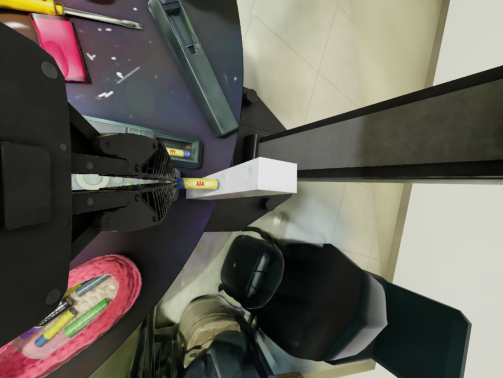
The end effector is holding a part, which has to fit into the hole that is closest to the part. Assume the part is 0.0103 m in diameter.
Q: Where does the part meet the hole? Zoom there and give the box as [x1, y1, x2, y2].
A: [170, 130, 270, 230]
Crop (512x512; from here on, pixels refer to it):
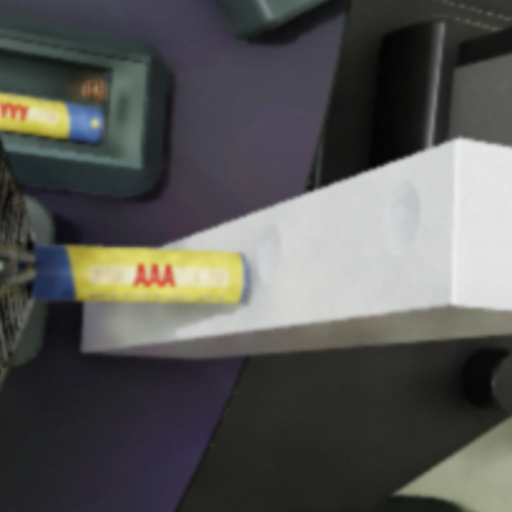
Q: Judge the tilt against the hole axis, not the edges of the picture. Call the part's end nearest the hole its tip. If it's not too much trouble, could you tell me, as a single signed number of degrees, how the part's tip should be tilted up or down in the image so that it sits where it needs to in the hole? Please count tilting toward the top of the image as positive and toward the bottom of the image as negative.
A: -4°
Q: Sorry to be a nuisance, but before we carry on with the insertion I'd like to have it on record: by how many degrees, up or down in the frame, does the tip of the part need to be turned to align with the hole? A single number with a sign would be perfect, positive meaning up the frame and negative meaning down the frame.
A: -4°
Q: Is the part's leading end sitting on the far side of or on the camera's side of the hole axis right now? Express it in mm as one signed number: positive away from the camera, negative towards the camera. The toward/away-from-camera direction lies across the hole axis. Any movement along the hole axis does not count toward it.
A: 7.1
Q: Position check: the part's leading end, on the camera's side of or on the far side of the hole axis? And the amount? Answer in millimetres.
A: Far side, 7.1 mm
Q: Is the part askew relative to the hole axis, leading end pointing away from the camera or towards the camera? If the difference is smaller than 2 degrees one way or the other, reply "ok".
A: Towards
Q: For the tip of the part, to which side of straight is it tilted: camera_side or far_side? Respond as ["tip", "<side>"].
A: ["tip", "camera_side"]
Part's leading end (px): [243, 277]
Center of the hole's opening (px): [269, 253]
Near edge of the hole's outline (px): [281, 254]
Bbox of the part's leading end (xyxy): [237, 251, 249, 303]
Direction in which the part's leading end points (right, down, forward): [0.93, 0.02, 0.38]
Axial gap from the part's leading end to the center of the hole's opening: 2.1 mm
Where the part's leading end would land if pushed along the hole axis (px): [252, 278]
